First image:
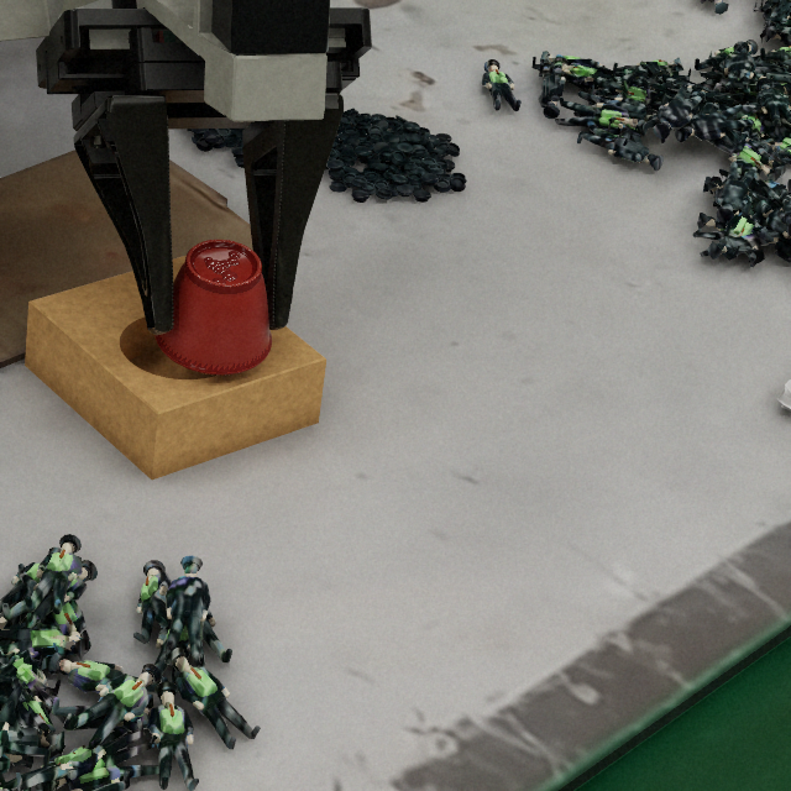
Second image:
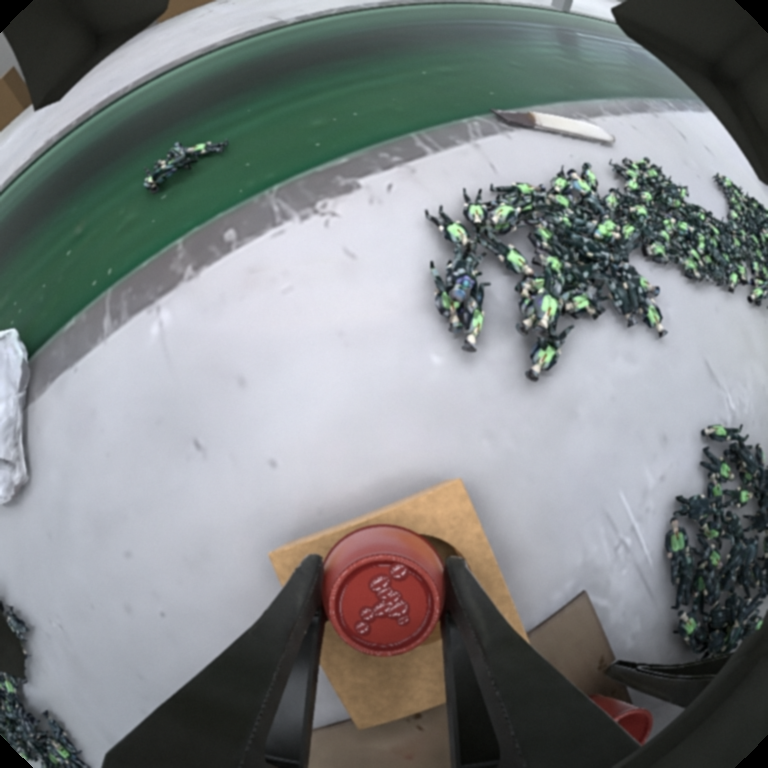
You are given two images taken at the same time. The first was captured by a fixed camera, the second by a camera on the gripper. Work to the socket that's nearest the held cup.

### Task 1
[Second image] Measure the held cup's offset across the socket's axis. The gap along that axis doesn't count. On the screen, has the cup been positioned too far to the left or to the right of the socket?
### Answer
It has been positioned too far to the left.

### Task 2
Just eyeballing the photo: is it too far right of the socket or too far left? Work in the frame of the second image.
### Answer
It's too far left.

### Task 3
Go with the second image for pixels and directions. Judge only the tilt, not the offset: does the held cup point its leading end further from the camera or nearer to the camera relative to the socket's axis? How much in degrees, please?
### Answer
Further, 6 degrees

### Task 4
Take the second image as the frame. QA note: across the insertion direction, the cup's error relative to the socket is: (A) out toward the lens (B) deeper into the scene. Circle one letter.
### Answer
A

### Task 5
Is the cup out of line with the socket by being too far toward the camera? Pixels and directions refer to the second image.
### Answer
Yes

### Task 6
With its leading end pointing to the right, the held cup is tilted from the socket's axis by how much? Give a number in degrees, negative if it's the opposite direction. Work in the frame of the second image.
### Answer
-1
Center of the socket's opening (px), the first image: (180, 345)
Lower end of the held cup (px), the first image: (213, 338)
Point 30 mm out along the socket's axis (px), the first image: (187, 268)
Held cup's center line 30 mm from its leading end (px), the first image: (223, 266)
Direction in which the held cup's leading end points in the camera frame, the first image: [-0.15, 0.76, 0.63]
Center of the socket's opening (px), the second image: (413, 593)
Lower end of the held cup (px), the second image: (383, 585)
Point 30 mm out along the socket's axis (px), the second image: (424, 626)
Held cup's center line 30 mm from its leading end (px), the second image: (384, 605)
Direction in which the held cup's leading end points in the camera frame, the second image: [-0.01, 0.39, 0.92]
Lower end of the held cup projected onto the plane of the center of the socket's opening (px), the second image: (382, 580)
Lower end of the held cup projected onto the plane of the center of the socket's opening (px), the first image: (211, 351)
